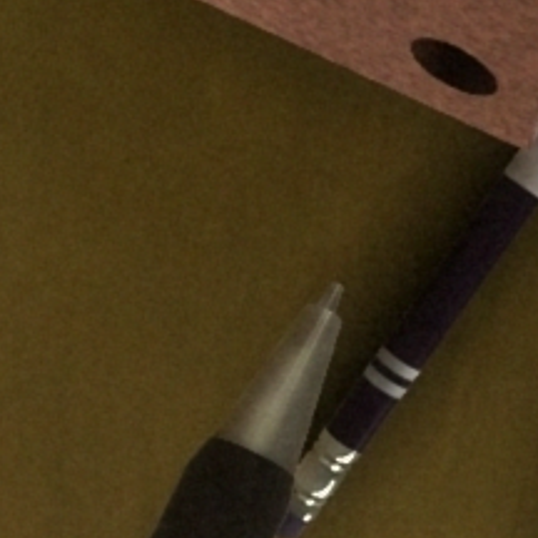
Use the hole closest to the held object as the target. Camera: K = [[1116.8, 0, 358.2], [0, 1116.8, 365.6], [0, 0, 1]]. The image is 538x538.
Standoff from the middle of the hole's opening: 23.4 mm
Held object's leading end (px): (337, 285)
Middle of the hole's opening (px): (453, 67)

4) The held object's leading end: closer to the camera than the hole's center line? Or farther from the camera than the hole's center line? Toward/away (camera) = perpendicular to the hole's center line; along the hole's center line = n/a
Farther

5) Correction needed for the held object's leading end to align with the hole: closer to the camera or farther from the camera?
Closer

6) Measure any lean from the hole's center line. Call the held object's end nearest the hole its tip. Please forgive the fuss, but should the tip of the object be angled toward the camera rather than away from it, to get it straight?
Yes

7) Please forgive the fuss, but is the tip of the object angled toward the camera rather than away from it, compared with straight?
No
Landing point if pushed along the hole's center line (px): (448, 77)
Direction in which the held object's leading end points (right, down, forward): [0.41, -0.87, 0.27]
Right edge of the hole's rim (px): (496, 91)
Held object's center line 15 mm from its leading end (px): (270, 424)
